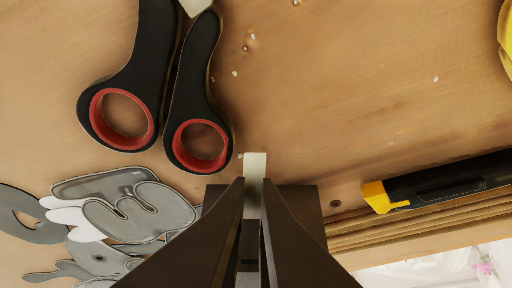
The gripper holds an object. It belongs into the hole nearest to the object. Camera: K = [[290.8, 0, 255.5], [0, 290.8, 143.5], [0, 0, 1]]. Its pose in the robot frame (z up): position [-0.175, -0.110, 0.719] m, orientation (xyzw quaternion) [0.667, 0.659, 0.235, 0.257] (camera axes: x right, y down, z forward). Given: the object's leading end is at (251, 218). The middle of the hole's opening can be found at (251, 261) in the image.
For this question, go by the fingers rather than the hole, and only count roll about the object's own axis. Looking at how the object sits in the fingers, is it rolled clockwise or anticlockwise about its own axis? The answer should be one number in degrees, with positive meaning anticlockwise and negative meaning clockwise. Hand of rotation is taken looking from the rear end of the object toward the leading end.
1
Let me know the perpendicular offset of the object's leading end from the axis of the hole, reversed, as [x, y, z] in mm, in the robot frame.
[0.0, -0.5, 8.4]
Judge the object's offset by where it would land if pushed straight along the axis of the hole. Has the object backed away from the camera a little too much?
Yes
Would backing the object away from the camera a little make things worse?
Yes
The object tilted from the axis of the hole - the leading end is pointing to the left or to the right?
Left
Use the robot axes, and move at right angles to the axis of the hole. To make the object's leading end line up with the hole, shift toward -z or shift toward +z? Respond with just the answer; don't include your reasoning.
+z
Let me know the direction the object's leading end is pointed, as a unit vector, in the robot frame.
[0.96, -0.06, 0.26]
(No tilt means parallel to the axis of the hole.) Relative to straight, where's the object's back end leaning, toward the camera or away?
It's leaning away from the camera.
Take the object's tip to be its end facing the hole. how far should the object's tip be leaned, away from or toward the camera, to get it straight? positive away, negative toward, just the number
+15°
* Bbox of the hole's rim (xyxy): [239, 258, 262, 264]
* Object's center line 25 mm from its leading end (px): (254, 164)
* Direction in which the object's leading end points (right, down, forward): [-0.04, 0.90, 0.43]
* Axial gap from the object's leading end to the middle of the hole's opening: 20 mm
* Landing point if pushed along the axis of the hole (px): (252, 243)
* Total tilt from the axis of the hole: 15°
